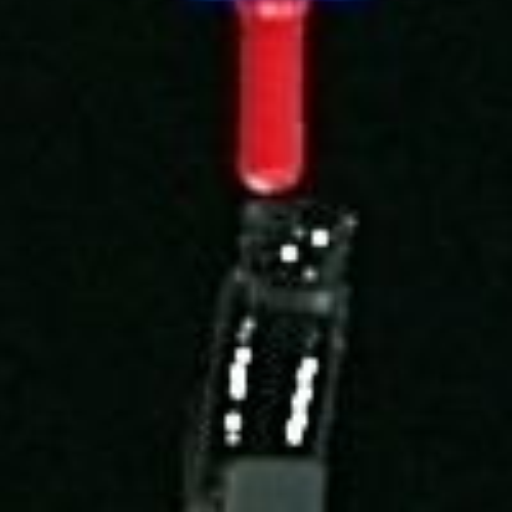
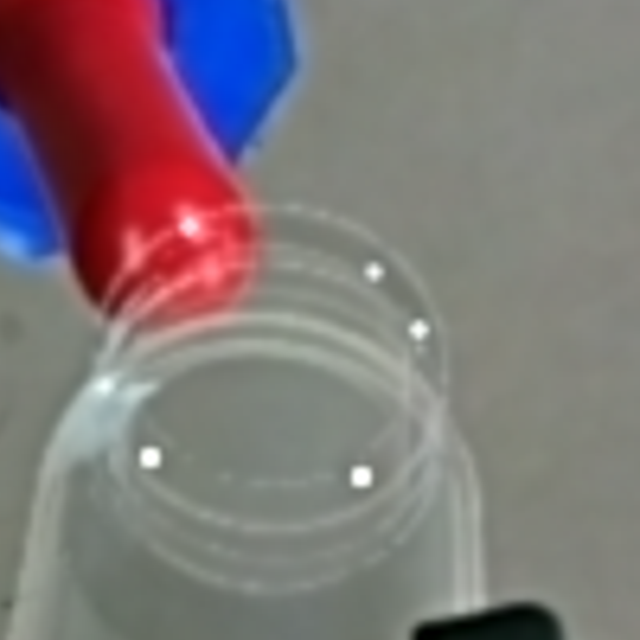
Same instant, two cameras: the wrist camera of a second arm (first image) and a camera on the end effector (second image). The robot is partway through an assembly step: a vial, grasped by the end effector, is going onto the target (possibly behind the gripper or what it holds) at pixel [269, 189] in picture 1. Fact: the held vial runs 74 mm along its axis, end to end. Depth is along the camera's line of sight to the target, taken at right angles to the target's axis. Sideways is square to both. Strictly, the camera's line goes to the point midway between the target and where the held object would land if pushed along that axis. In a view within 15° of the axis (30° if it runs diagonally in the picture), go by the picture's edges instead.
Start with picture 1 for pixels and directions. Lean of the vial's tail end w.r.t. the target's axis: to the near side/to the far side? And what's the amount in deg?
Far side, 14°

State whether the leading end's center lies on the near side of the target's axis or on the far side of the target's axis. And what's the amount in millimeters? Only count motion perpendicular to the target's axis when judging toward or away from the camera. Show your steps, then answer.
Picture 1: leading end at (298, 211), target at (269, 189)
Picture 2: leading end at (271, 359), target at (179, 278)
Let g be the gap along the axis, d the offset away from picture 1's camera, and s the offset to the right in picture 1
s ≈ 6.1 mm
In picture 1 it looks 4.8 mm out along the axis: 1.0 g - 0.03 d = 4.8
In picture 2 it looks 3.2 mm across the axis (right is positive): -0.99 d + 0.16 s = 3.2
Solving: g = 4.7 mm, d = -2.2 mm
Final answer: Near side, 2.2 mm

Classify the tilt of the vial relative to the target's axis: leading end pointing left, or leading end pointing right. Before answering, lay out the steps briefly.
Leading end at (298, 211)
50 mm back along its center line: (263, 424)
If it were straight, that would be at (295, 442)
The difference has a component of 31.9 px left
At about 4.69 px/mm, that's 31.9 / 4.69 = 6.8 mm
Its tail end leans asin(6.8 / 50) = 8° that way, so its leading end points right
Final answer: Right
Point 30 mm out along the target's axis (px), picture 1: (267, 327)
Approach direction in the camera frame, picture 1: [0.00, -1.00, -0.04]
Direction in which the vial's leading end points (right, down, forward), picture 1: [0.08, -0.95, -0.31]
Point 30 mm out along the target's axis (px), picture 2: (293, 518)
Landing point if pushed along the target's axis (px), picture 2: (254, 325)
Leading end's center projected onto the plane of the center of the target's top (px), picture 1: (298, 189)
